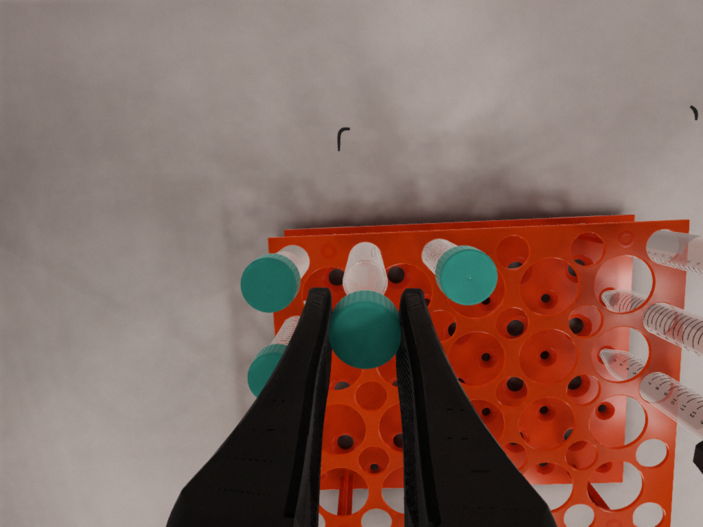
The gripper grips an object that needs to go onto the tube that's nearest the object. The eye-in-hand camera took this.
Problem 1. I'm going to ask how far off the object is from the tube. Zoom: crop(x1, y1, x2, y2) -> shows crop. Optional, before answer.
crop(290, 220, 460, 390)
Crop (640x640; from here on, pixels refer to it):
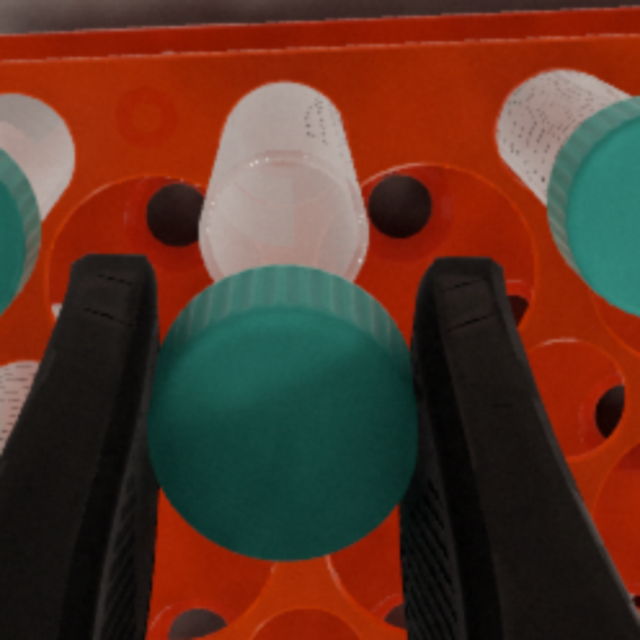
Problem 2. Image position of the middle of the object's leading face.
(284, 388)
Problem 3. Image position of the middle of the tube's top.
(283, 233)
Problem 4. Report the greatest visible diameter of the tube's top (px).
172 px
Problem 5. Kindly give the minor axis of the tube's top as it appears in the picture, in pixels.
167 px
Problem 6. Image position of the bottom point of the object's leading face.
(283, 510)
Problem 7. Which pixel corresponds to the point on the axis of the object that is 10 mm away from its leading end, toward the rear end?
(283, 436)
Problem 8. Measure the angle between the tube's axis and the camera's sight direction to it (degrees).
11.0 deg
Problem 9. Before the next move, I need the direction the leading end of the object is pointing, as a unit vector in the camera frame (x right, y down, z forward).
[0.04, -0.24, 0.97]
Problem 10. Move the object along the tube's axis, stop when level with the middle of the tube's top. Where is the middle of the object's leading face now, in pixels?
(283, 305)
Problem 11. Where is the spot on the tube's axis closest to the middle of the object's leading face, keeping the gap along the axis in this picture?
(284, 302)
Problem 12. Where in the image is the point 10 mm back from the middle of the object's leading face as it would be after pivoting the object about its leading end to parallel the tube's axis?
(284, 425)
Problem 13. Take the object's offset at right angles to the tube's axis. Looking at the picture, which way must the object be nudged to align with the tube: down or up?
Up
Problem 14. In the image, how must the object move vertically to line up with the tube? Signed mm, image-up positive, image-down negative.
+7 mm
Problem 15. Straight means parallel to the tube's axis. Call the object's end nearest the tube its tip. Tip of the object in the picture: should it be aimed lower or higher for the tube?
lower
